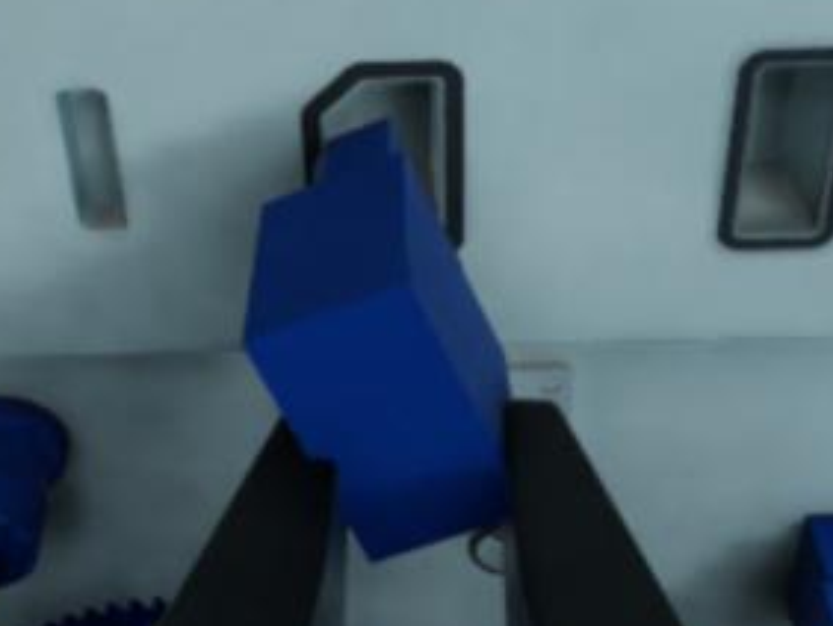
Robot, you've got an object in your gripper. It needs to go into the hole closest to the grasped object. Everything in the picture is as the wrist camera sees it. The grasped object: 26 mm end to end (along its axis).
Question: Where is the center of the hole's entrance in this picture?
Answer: (384,165)
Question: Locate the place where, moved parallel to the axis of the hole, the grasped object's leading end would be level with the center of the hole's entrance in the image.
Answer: (383,168)
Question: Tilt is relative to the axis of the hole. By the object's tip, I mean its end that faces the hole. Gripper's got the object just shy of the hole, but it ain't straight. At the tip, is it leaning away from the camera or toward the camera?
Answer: Away
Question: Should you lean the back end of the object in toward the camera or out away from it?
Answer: away
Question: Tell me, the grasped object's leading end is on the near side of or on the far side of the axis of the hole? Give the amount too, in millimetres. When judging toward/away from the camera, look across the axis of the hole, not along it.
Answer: 0 mm
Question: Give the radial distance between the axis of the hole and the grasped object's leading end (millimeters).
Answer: 0 mm
